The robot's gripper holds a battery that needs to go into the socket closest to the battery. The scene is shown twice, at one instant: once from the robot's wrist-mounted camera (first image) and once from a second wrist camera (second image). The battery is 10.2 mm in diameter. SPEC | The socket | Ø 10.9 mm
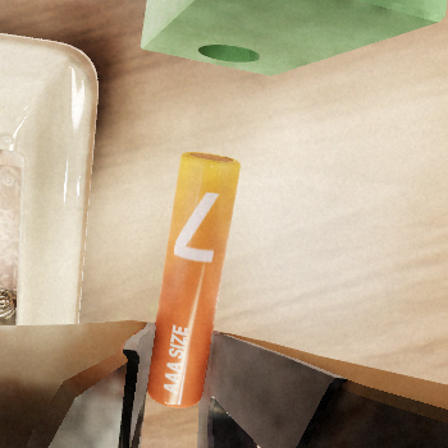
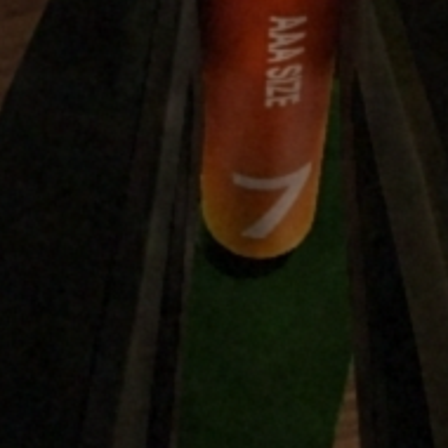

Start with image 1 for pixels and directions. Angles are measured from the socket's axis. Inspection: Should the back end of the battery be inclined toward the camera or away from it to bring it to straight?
The back end should be inclined 10.1° toward the camera.
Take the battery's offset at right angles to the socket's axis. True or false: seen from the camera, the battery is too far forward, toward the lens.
True
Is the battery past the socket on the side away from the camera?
No
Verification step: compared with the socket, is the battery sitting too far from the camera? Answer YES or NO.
NO
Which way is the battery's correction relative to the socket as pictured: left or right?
Right
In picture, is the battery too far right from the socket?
No
